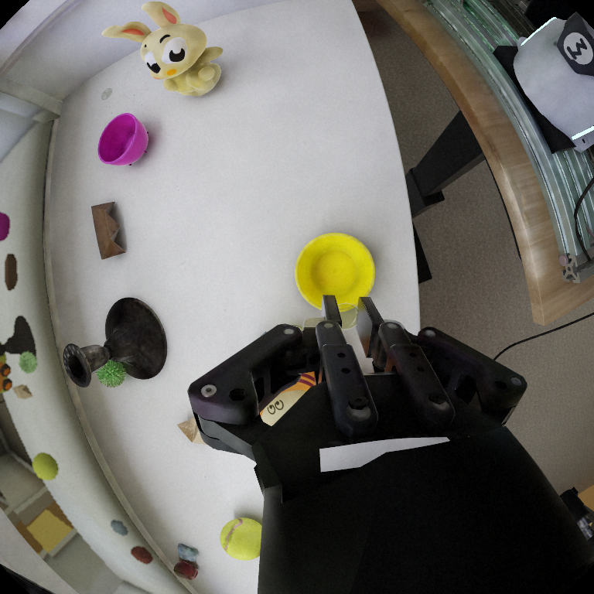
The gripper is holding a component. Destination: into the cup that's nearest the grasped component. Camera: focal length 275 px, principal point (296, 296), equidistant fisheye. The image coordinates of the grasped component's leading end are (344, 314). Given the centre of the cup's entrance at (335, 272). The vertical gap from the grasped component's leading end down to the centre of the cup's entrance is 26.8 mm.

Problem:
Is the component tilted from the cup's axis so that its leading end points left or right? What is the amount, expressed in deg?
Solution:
6 degrees left
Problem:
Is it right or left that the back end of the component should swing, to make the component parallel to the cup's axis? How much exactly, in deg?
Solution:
6 degrees left
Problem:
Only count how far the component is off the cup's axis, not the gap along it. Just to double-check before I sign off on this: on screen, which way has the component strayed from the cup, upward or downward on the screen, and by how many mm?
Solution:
Downward, 25.3 mm
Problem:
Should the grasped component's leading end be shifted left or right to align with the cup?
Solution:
Left
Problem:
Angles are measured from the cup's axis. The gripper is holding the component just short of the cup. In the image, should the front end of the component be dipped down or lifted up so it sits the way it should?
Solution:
down
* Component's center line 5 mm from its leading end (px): (345, 319)
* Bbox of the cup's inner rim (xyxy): [297, 235, 372, 309]
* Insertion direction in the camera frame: [0.13, -0.13, 0.98]
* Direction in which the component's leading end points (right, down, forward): [0.01, -0.53, 0.85]
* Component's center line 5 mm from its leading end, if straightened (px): (344, 316)
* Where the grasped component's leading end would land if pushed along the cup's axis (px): (342, 307)
